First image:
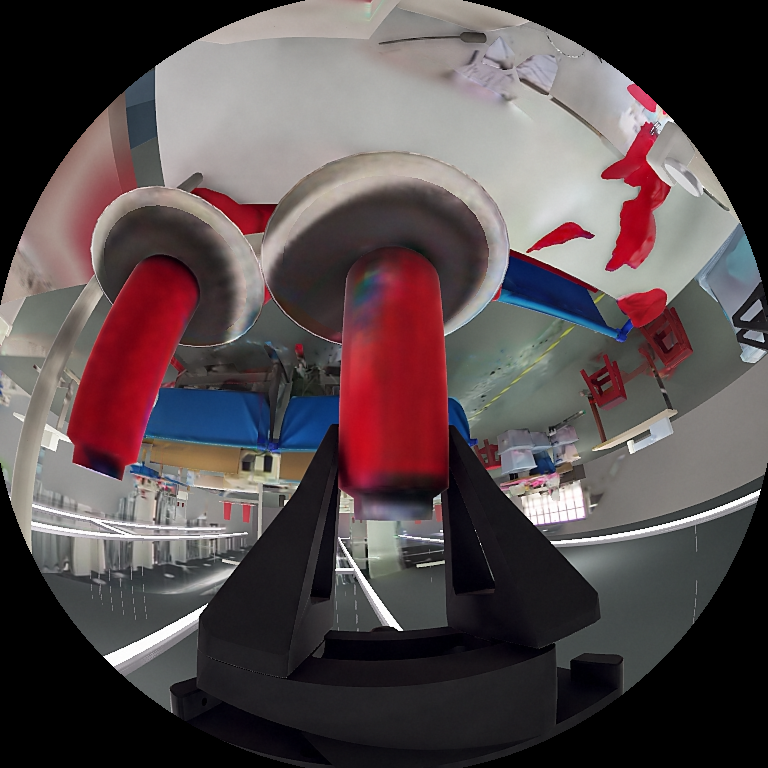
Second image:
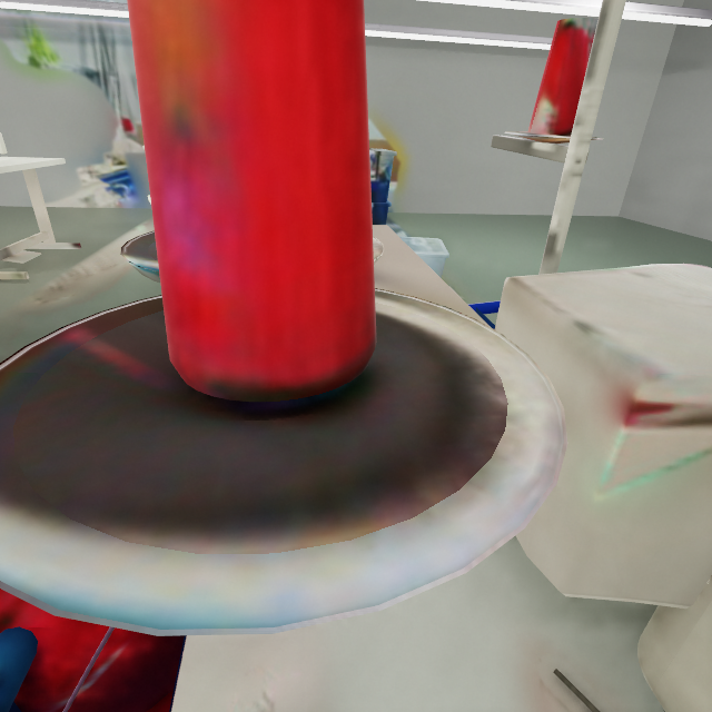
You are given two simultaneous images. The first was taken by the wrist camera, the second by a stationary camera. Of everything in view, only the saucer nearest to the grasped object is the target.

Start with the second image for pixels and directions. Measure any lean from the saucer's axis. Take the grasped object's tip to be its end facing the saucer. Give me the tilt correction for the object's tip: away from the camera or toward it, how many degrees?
Away from the camera, 4°
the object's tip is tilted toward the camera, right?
yes
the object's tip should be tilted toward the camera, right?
no
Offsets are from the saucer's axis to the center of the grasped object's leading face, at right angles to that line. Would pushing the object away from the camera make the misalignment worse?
No
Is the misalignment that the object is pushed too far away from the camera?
No
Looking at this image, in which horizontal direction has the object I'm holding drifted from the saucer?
To the left.
